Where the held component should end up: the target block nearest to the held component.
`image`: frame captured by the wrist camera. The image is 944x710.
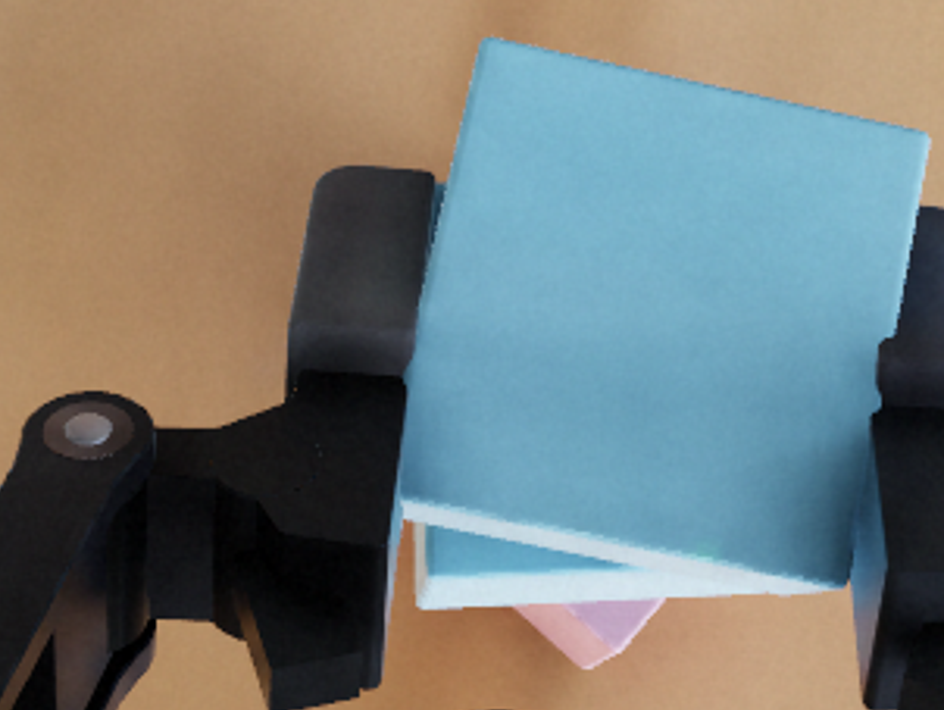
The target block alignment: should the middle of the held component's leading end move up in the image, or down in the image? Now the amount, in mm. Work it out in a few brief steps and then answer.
Lower end at [631, 355], target block at [623, 369]
Gap along the axis ≈ 4.6 mm
Pushed straight on, it lands at [625, 365]
Its miss has a component of 4.5 px up in the image
Scale that way ≈ 13.09 px/mm
Offset = 4.5 / 13.09 = 0.3 mm
So: 0.3 mm down
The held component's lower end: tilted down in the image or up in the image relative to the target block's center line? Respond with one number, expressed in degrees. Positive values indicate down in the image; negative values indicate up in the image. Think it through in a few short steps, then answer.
Lower end at [631, 355]
30 mm back along its center line: [662, 307]
If it were straight, that would be at [682, 277]
The difference has a component of 30.3 px down in the image
At about 15.54 px/mm, that's 30.3 / 15.54 = 1.9 mm
Its top leans asin(1.9 / 30) = 4° that way, so its lower end points up in the image
So: -4
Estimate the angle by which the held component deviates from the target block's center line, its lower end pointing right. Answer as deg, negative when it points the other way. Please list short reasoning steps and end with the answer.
Lower end at [631, 355]
30 mm back along its center line: [662, 307]
If it were straight, that would be at [682, 277]
The difference has a component of 19.6 px left
At about 15.62 px/mm, that's 19.6 / 15.62 = 1.3 mm
Its top leans asin(1.3 / 30) = 2° that way, so its lower end points right
So: 2
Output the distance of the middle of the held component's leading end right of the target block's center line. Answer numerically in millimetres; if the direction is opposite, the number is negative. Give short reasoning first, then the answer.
Lower end at [631, 355], target block at [623, 369]
Gap along the axis ≈ 4.6 mm
Pushed straight on, it lands at [625, 365]
Its miss has a component of 1.5 px right
Scale that way ≈ 13.08 px/mm
Offset = 1.5 / 13.08 = 0.1 mm
So: 0.1
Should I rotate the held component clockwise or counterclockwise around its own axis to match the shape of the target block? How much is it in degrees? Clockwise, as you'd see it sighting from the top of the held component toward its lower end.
14 deg counterclockwise
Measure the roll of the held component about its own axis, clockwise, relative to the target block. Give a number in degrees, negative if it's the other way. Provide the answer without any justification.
14
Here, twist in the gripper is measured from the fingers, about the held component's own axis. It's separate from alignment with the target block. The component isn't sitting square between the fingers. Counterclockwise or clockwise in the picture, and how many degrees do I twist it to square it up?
Counterclockwise, 8°
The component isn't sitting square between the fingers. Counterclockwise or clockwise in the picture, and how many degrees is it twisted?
Clockwise, 8°
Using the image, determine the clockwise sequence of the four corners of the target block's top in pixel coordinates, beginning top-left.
[419, 179], [807, 171], [831, 563], [426, 582]
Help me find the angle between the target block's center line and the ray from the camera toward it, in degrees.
11
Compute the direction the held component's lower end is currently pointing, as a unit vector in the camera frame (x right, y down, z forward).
[-0.13, 0.23, 0.96]
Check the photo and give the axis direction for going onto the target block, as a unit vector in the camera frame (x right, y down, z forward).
[-0.17, 0.29, 0.94]
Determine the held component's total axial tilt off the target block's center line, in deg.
4
